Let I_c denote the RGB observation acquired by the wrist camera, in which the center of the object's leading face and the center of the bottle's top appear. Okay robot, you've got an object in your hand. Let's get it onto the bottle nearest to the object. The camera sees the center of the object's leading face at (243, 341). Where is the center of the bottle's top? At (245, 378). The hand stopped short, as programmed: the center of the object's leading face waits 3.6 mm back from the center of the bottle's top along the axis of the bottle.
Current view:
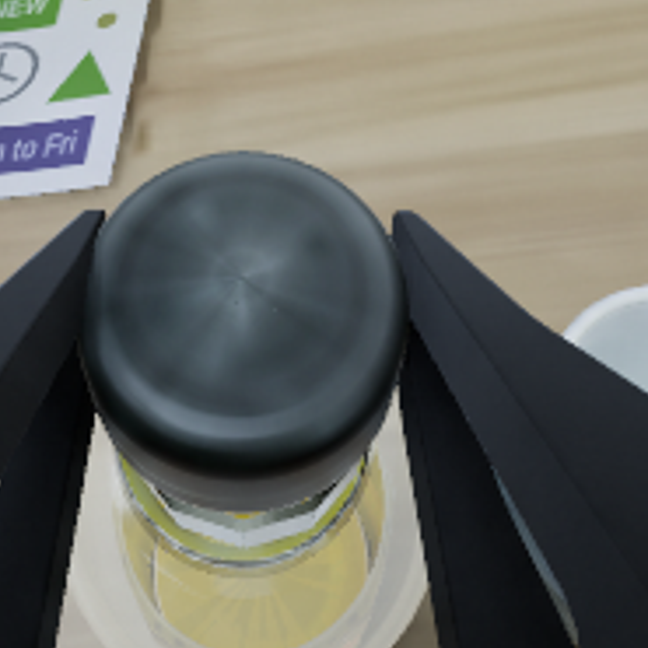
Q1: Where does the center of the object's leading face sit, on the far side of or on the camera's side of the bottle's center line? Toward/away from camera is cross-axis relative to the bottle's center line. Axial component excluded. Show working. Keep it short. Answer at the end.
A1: Bottom at (243, 341), bottle at (245, 378)
Gap along the axis ≈ 3.6 mm
Pushed straight on, it lands at (244, 349)
Its miss has a component of 28.6 px away from the camera
Scale that way ≈ 7.52 px/mm
Offset = 28.6 / 7.52 = 3.8 mm
Final answer: Far side
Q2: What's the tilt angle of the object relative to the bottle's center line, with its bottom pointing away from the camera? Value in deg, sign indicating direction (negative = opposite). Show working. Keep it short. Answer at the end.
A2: Bottom at (243, 341)
10 mm back along its center line: (242, 308)
If it were straight, that would be at (241, 315)
The difference has a component of 7.1 px away from the camera
At about 7.84 px/mm, that's 7.1 / 7.84 = 0.9 mm
Its rear end leans asin(0.9 / 10) = 5° that way, so its bottom points towards the camera
Final answer: -5
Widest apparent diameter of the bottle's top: 277 px
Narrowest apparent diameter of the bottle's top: 259 px
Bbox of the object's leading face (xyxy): [89, 207, 397, 515]
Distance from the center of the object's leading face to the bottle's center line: 3.8 mm
